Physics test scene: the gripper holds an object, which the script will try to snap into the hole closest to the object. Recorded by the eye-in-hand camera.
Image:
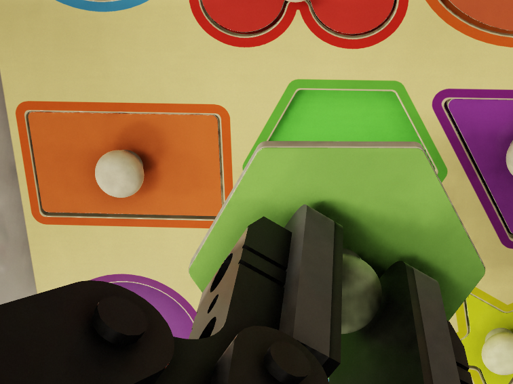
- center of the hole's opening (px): [344, 169]
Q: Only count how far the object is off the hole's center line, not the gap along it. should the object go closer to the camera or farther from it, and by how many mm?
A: farther from the camera, 13 mm
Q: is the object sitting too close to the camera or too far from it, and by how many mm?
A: too close to the camera, 13 mm
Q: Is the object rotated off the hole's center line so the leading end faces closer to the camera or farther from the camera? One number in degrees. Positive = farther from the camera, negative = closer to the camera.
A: -1.4
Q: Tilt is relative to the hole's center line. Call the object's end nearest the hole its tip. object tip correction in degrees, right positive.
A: 4.4
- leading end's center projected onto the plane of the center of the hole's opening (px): [345, 125]
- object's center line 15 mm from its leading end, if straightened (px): [334, 304]
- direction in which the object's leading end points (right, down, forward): [-0.03, -0.45, 0.89]
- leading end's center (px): [336, 263]
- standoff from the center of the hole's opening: 88 mm
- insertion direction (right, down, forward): [0.05, -0.43, 0.90]
